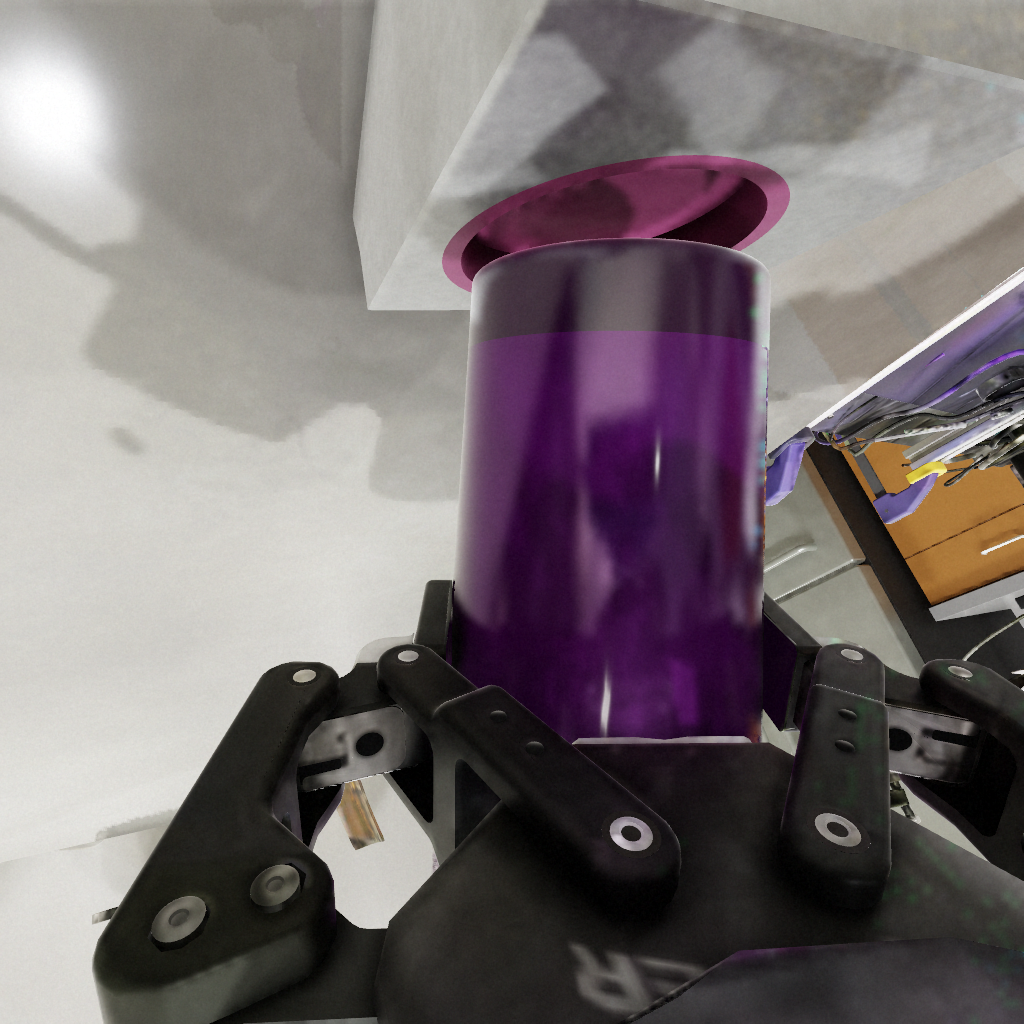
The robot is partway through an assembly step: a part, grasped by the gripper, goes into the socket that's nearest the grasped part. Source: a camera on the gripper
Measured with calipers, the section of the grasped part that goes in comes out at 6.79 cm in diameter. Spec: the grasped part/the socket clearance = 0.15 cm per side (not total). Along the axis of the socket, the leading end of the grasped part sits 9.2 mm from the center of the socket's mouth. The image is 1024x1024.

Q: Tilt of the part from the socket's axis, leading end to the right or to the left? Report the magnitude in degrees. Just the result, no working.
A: Right, 9 degrees
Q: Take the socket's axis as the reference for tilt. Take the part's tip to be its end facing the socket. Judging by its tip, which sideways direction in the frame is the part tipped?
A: Right
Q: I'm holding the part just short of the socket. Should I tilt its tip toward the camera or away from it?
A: Away from the camera.
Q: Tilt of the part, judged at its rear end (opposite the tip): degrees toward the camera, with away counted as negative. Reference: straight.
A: -3°
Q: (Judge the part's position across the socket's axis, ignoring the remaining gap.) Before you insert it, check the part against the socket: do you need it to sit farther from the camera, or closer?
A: Farther
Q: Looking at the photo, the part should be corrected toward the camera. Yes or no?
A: No
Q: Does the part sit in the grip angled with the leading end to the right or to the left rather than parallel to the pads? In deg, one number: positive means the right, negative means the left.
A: 0
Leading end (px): (616, 280)
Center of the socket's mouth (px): (607, 248)
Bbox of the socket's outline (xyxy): [460, 169, 767, 297]
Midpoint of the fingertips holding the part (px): (585, 598)
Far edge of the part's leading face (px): (620, 310)
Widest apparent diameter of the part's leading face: 296 px
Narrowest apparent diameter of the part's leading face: 77 px
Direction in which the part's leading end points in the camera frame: [0.03, -0.99, -0.13]
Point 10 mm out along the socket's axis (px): (612, 290)
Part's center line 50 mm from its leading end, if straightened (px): (640, 493)
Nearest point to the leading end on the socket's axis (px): (612, 286)
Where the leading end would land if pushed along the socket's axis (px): (611, 240)
